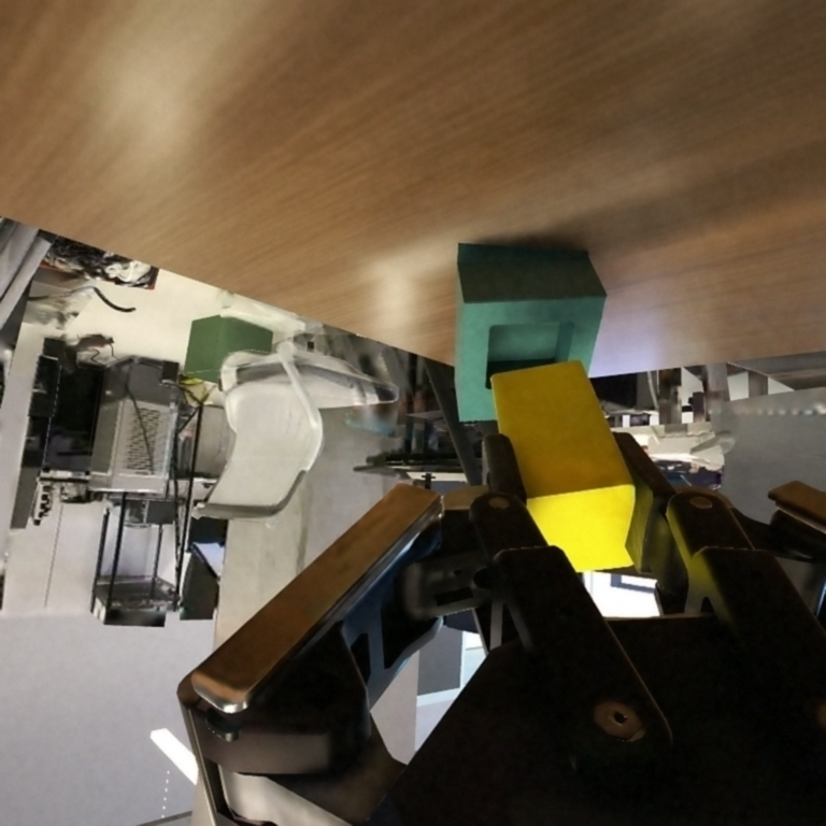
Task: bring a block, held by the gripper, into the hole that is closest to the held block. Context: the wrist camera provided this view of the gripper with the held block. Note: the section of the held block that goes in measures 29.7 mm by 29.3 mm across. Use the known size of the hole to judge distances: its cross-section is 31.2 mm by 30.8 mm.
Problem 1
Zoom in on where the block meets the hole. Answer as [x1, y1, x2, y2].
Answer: [290, 250, 700, 660]
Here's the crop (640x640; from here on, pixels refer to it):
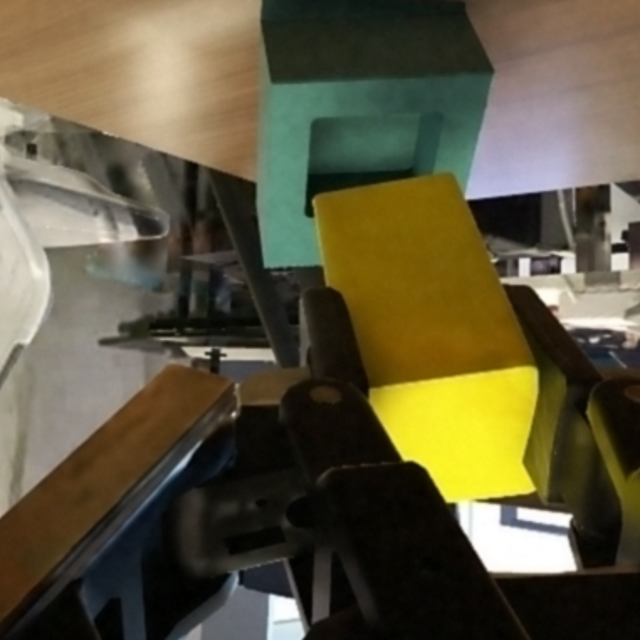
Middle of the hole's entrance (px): [371, 167]
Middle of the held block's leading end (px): [388, 240]
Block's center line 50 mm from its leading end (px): [435, 405]
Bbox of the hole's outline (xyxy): [303, 111, 445, 218]
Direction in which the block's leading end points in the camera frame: [0.02, -0.57, 0.82]
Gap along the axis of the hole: 30.2 mm
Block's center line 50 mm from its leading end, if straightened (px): [442, 436]
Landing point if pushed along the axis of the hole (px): [365, 153]
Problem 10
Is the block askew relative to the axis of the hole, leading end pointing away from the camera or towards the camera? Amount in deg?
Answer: Away, 10°
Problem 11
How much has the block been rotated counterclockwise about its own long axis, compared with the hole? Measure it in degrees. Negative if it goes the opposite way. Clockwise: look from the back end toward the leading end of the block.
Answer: +10
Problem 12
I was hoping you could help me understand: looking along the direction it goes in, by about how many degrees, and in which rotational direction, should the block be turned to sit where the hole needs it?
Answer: 10° clockwise
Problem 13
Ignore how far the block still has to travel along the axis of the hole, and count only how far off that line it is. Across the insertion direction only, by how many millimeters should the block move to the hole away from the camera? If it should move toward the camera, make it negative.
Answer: +4.9 mm
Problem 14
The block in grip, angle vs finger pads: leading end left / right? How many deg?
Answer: Left, 1°
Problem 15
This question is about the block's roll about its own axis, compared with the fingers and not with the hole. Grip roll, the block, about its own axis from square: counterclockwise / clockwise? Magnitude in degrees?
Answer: Counterclockwise, 11°
